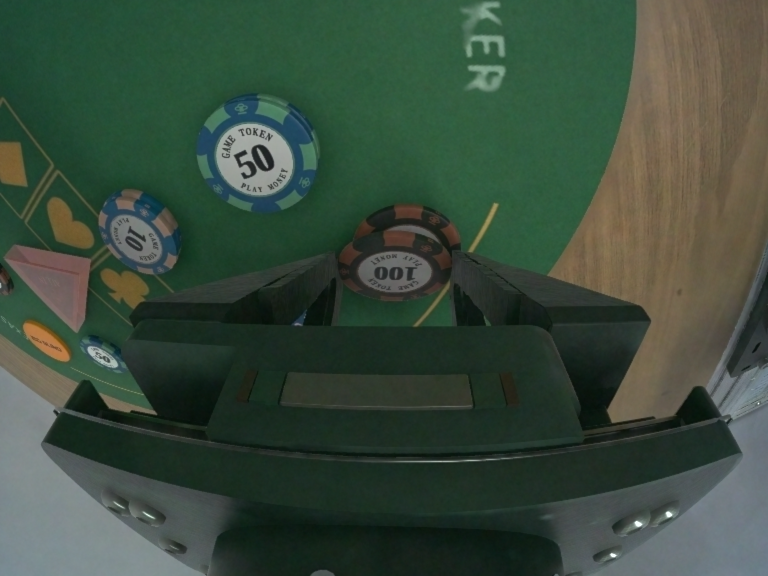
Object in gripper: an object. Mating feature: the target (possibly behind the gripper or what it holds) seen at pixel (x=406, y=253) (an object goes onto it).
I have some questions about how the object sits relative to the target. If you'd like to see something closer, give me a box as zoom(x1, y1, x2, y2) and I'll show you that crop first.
zoom(240, 180, 480, 420)
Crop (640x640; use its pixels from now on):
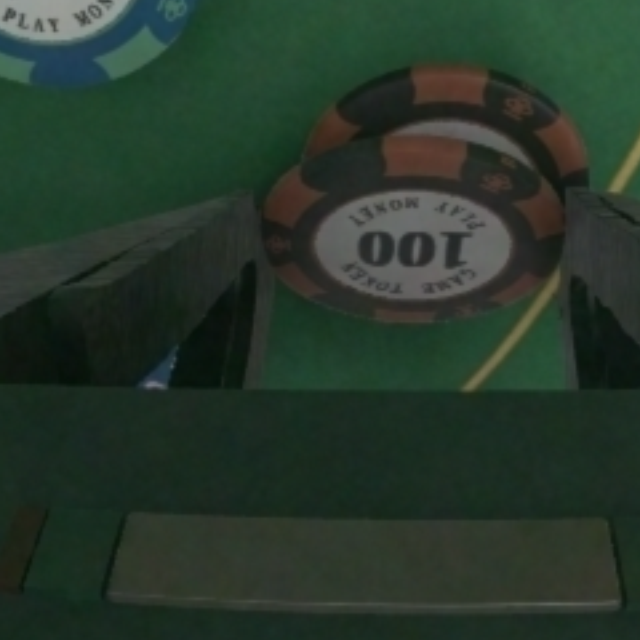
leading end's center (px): (413, 229)
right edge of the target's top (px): (591, 197)
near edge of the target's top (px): (445, 73)
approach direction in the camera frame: [0.03, -0.72, 0.70]
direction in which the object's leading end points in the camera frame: [0.02, -0.86, 0.52]
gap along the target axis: 6.6 mm
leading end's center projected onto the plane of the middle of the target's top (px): (413, 196)

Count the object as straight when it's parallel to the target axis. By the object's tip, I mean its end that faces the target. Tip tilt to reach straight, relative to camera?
13° away from the camera.

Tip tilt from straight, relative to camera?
13° toward the camera.

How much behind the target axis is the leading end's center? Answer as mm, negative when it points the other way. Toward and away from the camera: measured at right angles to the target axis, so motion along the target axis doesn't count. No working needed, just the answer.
0.0

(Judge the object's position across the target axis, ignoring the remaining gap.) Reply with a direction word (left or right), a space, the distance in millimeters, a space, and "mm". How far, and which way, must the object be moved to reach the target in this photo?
right 4.2 mm
